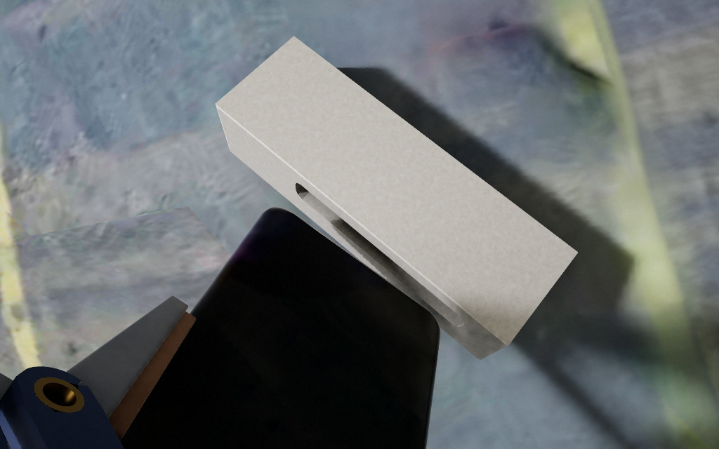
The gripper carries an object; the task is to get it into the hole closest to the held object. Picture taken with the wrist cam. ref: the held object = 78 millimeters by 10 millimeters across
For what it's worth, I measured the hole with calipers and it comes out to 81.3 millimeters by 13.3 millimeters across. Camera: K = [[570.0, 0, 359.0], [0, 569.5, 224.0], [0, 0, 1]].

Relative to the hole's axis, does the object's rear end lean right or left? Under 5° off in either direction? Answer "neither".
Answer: right
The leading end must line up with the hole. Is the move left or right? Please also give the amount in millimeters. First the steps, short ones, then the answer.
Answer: Leading end at (355, 266), hole at (375, 253)
Gap along the axis ≈ 8.8 mm
Pushed straight in, it lands at (370, 249)
Its miss has a component of 6.6 px left
Scale that way ≈ 2.68 px/mm
Offset = 6.6 / 2.68 = 2.5 mm
Answer: right, 2.5 mm
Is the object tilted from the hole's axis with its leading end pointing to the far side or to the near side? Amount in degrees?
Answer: far side, 41°
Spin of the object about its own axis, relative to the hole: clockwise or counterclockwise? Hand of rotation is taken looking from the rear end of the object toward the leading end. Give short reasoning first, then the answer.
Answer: Across its leading end, its midline runs from (277, 211) to (428, 319)
Matched to the hole, that would run from (268, 228) to (441, 304)
So it's rolled about 14° clockwise
Answer: clockwise
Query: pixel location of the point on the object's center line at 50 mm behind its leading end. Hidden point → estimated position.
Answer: (319, 361)
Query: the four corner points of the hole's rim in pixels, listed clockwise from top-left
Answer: (294, 179), (466, 321), (458, 329), (296, 194)
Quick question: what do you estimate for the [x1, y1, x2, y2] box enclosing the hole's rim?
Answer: [294, 179, 466, 329]
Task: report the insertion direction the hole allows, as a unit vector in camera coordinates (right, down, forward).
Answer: [0.65, -0.69, 0.31]
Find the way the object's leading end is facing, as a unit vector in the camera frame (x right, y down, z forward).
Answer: [0.20, -0.49, 0.85]
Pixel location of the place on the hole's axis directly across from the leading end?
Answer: (360, 270)
